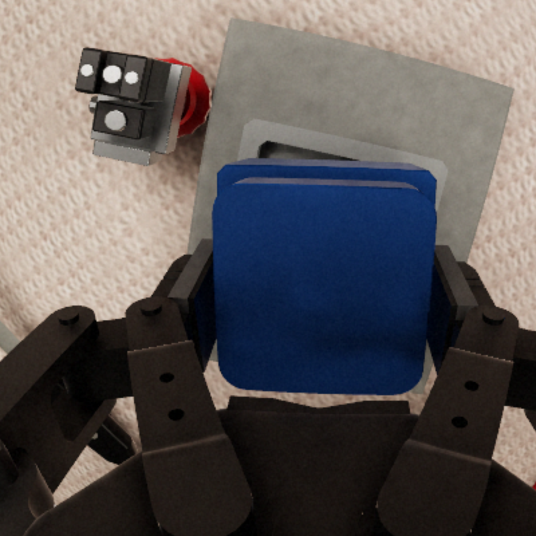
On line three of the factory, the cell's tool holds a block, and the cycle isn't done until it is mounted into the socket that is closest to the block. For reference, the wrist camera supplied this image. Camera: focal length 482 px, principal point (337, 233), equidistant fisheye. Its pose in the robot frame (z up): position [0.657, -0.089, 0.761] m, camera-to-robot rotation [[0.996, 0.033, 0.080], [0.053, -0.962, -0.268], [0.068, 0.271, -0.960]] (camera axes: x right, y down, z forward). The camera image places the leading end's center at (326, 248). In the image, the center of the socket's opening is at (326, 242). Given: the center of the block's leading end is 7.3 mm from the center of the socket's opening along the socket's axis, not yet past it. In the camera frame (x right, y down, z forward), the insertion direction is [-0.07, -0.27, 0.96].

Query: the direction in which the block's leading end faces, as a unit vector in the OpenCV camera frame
[0.00, -0.20, 0.98]
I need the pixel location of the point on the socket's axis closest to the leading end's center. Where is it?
(327, 248)
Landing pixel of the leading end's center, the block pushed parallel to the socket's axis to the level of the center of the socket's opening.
(325, 241)
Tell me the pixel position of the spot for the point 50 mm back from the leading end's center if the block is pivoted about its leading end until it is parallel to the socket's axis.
(335, 308)
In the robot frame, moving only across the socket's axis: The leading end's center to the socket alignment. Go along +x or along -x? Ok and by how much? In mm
+x, 0.5 mm
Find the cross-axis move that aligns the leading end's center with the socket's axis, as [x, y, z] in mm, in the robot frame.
[0.5, -0.3, 0.0]
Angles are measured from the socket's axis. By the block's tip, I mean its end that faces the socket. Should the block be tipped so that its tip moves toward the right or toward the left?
Its tip should move toward the left.
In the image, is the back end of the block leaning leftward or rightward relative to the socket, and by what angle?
Leftward, 3°
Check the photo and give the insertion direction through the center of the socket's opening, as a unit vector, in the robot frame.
[0.00, 0.00, -1.00]
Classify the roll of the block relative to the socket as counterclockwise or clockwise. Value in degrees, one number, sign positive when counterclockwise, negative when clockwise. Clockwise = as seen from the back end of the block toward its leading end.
+11
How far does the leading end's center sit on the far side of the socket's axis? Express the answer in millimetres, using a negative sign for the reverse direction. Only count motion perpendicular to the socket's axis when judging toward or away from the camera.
-0.4
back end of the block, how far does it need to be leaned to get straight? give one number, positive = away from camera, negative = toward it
+5°
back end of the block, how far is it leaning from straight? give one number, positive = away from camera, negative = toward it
-5°
